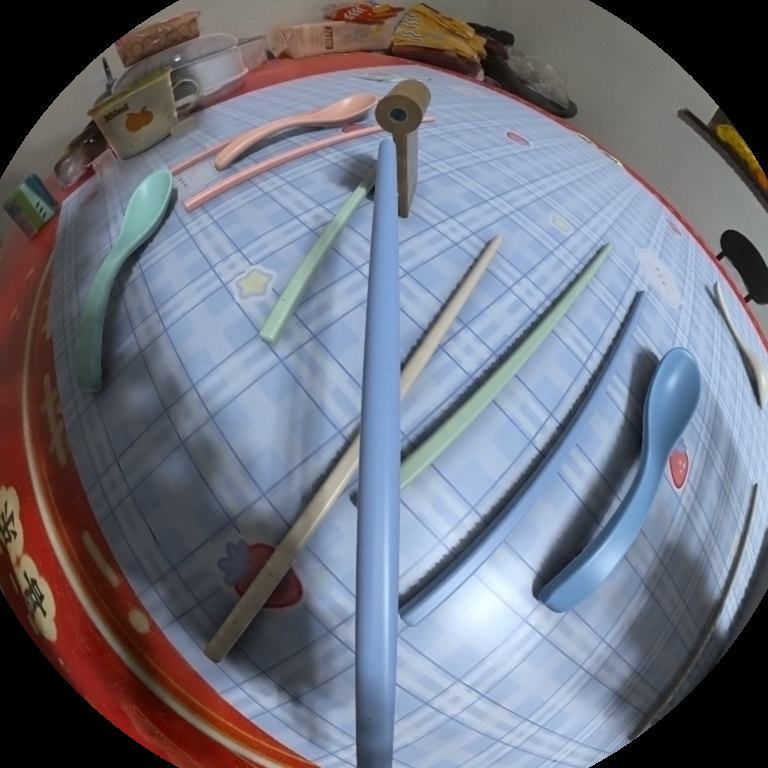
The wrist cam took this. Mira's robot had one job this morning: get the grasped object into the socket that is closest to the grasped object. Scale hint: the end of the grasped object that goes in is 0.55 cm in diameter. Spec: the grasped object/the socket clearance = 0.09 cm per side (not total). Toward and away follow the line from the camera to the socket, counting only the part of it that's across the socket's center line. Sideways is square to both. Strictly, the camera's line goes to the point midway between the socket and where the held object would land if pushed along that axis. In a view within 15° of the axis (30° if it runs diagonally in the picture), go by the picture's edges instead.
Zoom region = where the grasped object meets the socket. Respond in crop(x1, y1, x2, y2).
crop(340, 80, 450, 190)
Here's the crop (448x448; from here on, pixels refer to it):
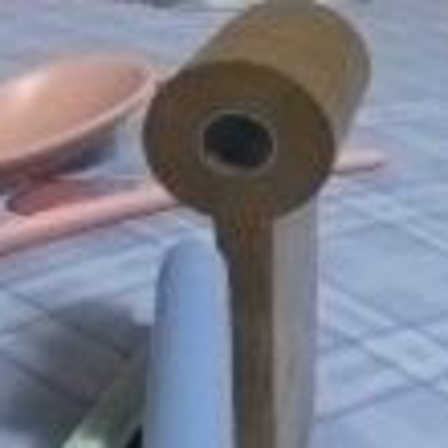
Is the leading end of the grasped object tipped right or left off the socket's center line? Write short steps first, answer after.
Leading end at (193, 246)
20 mm back along its center line: (190, 361)
If it were straight, that would be at (134, 350)
The difference has a component of 54.6 px right
At about 14.8 px/mm, that's 54.6 / 14.8 = 3.7 mm
Its back end leans asin(3.7 / 20) = 11° that way, so its leading end points left
So: left
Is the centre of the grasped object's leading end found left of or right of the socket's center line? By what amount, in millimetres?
right, 1.6 mm
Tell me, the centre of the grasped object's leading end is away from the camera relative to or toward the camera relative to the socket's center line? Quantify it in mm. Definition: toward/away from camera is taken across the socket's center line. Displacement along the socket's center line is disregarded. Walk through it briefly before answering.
Leading end at (193, 246), socket at (237, 143)
Gap along the axis ≈ 36.4 mm
Pushed straight in, it lands at (266, 128)
Its miss has a component of 27.1 px toward the camera
Scale that way ≈ 8.46 px/mm
Offset = 27.1 / 8.46 = 3.2 mm
So: toward, 3.2 mm
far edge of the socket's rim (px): (220, 169)
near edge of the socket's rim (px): (253, 118)
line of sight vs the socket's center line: 20°
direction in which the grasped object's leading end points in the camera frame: [0.02, -0.95, 0.32]
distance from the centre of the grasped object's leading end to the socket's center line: 3.6 mm
